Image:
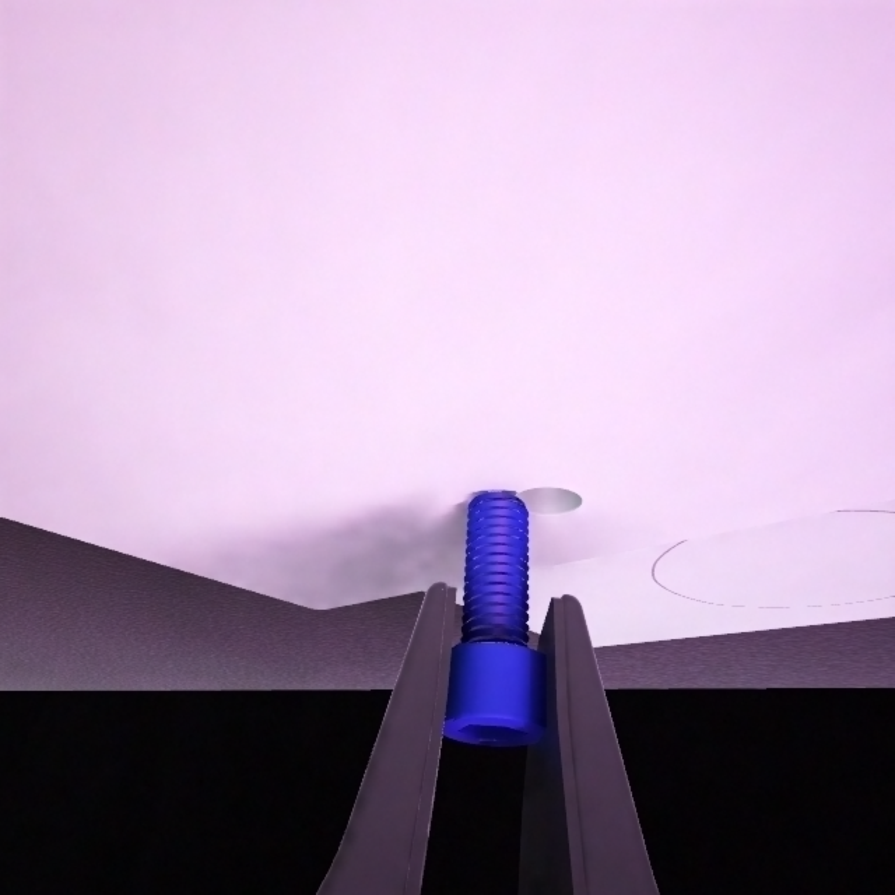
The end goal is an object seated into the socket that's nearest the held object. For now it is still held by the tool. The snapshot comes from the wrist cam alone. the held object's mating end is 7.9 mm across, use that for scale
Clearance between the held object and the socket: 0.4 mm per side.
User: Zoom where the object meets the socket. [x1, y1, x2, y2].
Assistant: [330, 400, 720, 790]
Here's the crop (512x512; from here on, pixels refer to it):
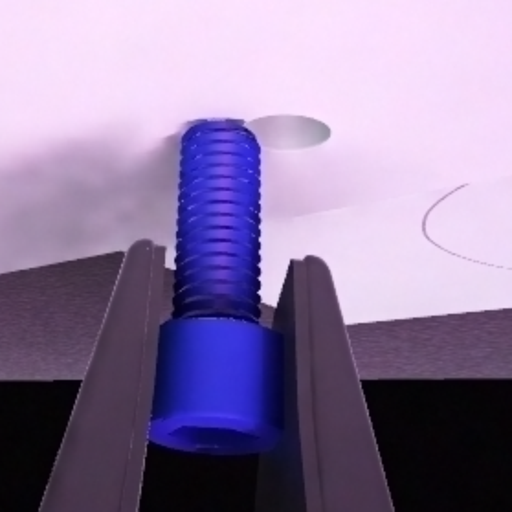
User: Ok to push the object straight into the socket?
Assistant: No. Swing the object's back end 8° away from the viewer, pivoting on its leading end. Move the object 6 mm to the right and 1 mm away from the viewer. Then guide it straight in.
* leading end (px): x=220, y=142
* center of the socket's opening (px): x=285, y=134
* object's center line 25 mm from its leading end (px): x=214, y=401
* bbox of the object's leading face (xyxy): [181, 121, 260, 161]
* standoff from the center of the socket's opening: 1 mm
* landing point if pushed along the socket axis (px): x=221, y=130
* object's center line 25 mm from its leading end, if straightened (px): x=213, y=409
